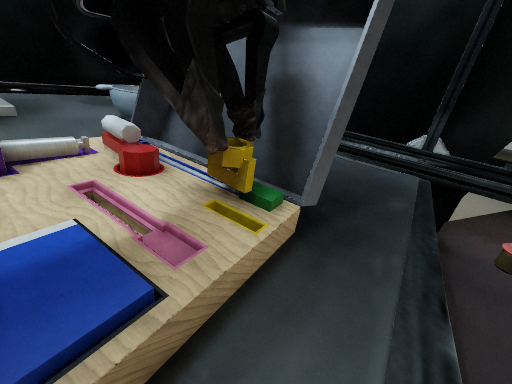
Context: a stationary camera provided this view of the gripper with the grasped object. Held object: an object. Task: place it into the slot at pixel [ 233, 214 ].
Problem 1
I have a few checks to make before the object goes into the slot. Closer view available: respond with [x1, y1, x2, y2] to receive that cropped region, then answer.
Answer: [170, 110, 320, 260]
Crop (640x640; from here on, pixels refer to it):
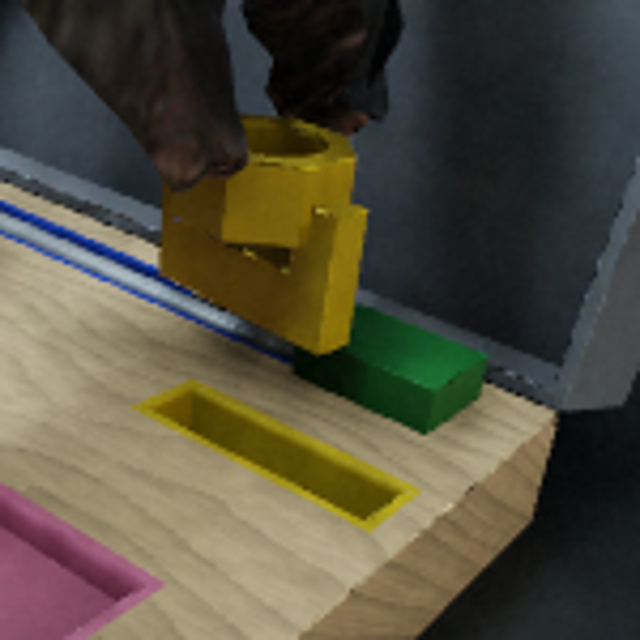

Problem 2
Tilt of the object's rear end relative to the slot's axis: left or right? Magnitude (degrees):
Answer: 0 degrees

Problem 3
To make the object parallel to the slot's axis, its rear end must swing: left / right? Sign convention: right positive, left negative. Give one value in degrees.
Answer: 0

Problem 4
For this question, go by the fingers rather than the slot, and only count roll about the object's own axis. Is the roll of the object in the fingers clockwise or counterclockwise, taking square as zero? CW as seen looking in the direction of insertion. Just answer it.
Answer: Clockwise

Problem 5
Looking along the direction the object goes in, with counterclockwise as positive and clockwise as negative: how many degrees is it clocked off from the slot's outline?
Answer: -5°

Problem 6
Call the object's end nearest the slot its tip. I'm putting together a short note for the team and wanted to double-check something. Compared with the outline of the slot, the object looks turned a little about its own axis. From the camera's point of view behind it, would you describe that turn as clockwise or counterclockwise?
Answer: Clockwise

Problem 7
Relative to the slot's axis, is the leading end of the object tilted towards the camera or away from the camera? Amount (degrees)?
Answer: Away, 1 degree

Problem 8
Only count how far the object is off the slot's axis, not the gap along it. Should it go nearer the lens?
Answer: Yes
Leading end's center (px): x=249, y=308
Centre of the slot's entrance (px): x=272, y=447
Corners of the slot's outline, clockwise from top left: x=149, y=407, x=193, y=387, x=403, y=490, x=365, y=519
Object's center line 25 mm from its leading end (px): x=264, y=157
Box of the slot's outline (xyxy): [149, 387, 403, 519]
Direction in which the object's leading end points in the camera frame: [-0.14, 0.88, 0.44]
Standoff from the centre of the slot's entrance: 9.9 mm
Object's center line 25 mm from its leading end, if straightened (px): x=265, y=156
